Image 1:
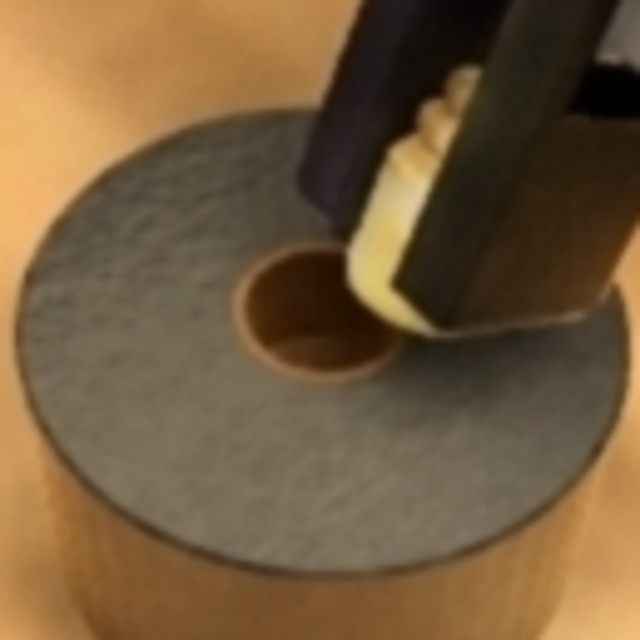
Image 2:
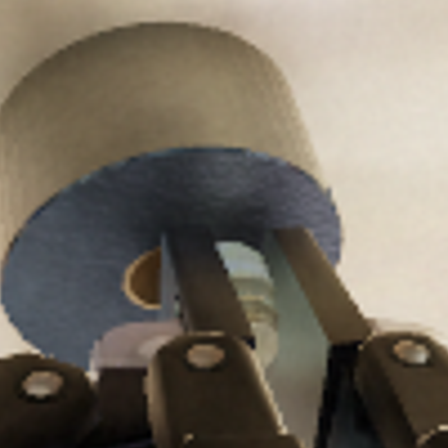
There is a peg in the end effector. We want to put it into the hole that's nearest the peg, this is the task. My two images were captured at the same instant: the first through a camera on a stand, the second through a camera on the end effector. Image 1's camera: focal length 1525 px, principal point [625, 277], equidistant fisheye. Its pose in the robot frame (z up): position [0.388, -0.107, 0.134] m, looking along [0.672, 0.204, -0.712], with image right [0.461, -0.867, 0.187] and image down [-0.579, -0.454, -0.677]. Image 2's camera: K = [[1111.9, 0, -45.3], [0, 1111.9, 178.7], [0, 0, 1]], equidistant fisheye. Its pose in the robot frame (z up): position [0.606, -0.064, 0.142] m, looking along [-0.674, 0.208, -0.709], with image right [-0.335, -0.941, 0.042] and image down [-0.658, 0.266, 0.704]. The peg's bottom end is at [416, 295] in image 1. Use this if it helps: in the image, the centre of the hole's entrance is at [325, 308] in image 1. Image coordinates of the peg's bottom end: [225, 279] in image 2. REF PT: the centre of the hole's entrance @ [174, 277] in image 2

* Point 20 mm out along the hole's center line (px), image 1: [336, 146]
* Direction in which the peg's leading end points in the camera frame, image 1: [-0.39, 0.82, 0.41]
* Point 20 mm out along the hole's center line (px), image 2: [196, 379]
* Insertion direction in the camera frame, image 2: [-0.04, -0.70, 0.71]
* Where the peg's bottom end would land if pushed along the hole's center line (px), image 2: [219, 255]
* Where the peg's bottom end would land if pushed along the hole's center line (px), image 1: [411, 332]
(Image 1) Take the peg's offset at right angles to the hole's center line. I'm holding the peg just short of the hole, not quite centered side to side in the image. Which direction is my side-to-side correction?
Leftward.
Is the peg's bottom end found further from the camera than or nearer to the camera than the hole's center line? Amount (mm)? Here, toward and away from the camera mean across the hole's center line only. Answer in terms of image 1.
Nearer, 2 mm
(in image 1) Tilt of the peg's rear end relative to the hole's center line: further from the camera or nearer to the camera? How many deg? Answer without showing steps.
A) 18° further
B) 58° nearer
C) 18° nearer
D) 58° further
A
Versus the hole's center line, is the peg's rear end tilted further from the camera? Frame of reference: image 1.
Yes
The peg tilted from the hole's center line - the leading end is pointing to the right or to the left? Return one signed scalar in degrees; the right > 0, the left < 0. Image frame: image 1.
-14
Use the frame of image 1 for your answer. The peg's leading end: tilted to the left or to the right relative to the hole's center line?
Left
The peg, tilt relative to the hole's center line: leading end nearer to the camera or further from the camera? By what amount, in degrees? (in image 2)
Further, 23°
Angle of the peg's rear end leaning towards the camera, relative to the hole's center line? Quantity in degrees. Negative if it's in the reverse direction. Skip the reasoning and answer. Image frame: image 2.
23
